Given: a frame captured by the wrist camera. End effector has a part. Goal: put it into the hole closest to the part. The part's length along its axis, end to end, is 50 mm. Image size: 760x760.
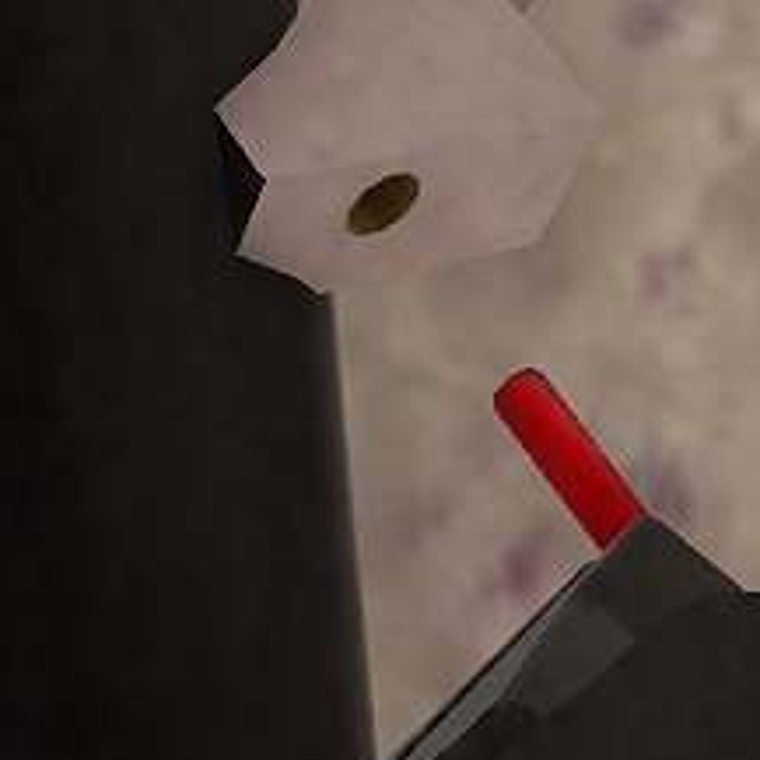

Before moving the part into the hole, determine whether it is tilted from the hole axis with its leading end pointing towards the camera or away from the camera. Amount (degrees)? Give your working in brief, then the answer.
If it were straight, the part would be seen about 66° from end-on
It's seen about 85° from end-on
Its back end leans 85 - 66 = 19° away from the camera, so its leading end points towards the camera
Final answer: Towards, 19°

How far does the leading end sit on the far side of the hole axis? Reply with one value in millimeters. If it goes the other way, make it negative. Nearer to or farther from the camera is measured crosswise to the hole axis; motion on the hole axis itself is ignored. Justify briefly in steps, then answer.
Leading end at (508, 377), hole at (383, 204)
Gap along the axis ≈ 23.7 mm
Pushed straight in, it lands at (390, 216)
Its miss has a component of 13.8 px away from the camera
Scale that way ≈ 4.66 px/mm
Offset = 13.8 / 4.66 = 3.0 mm
Final answer: 3.0

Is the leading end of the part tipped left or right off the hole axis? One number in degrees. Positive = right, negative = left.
0

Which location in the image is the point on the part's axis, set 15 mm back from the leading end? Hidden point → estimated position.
(597, 495)

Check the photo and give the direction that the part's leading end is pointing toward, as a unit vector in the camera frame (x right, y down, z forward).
[-0.60, -0.78, 0.17]

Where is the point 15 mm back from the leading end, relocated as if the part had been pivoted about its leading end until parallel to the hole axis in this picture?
(591, 489)
